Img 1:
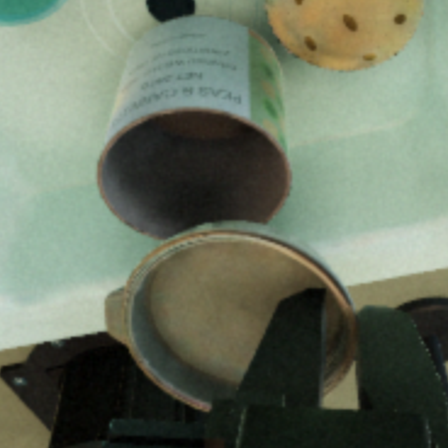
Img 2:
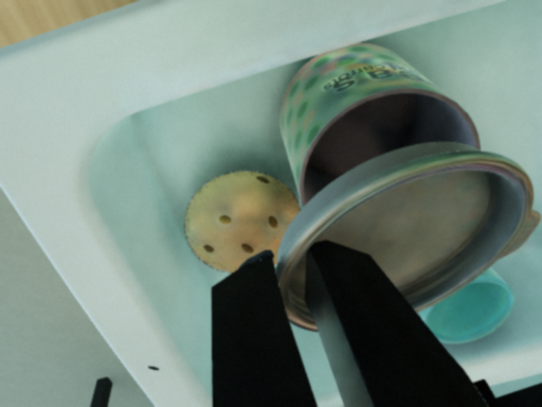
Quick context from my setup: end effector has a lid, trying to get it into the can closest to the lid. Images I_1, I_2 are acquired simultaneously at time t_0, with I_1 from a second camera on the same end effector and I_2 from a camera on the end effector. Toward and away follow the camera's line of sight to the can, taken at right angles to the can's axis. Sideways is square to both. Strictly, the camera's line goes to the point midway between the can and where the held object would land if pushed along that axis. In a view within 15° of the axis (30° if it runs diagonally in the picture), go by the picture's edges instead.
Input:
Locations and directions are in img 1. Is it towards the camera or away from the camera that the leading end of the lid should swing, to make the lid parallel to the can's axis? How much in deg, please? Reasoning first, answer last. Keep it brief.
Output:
If it were straight, the lid would be seen about 56° from end-on
It's seen about 43° from end-on
Its rear end leans 56 - 43 = 13° towards the camera, so its leading end points away from the camera
Answer: towards, 13°
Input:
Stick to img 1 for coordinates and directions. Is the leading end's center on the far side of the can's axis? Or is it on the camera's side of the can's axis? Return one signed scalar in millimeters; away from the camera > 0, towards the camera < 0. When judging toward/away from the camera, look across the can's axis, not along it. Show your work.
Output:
Img 1: leading end at (243, 307), can at (196, 182)
Img 2: leading end at (387, 233), can at (389, 177)
Let g be the gap along the axis, d the offset away from img 1's camera, and s the offset to the right in img 1
s ≈ 15.5 mm
In img 1 it looks 34.2 mm out along the axis: 0.71 g + 0.7 d - 0.04 s = 34.2
In img 2 it looks 11.6 mm out along the axis: 0.59 g - 0.65 d - 0.48 s = 11.6
Solving: g = 41.1 mm, d = 8.0 mm
Answer: 8.0
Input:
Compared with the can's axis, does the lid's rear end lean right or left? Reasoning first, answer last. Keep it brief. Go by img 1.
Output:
Leading end at (243, 307)
10 mm back along its center line: (237, 333)
If it were straight, that would be at (243, 340)
The difference has a component of 6.8 px left
At about 3.74 px/mm, that's 6.8 / 3.74 = 1.8 mm
Its rear end leans asin(1.8 / 10) = 10° that way, so its leading end points right
Answer: left
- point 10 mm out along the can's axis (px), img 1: (194, 205)
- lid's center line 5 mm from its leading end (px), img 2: (396, 248)
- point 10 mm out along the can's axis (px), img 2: (399, 193)
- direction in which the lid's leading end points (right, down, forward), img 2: [-0.27, -0.71, 0.65]
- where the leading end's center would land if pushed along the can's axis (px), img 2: (348, 158)
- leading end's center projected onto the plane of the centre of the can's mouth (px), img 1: (242, 199)
